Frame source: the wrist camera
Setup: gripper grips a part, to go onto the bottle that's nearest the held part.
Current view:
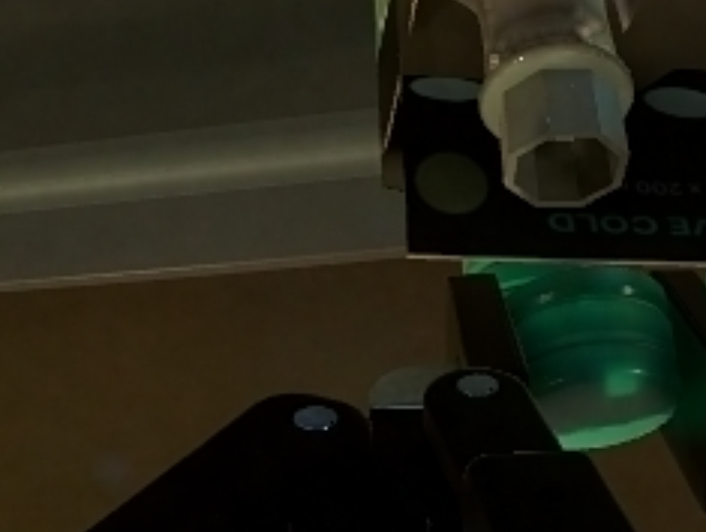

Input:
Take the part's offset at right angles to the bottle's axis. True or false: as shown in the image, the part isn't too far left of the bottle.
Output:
False

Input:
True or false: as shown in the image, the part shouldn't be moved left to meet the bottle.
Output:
True

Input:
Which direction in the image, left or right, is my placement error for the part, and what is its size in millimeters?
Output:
Left, 1 mm
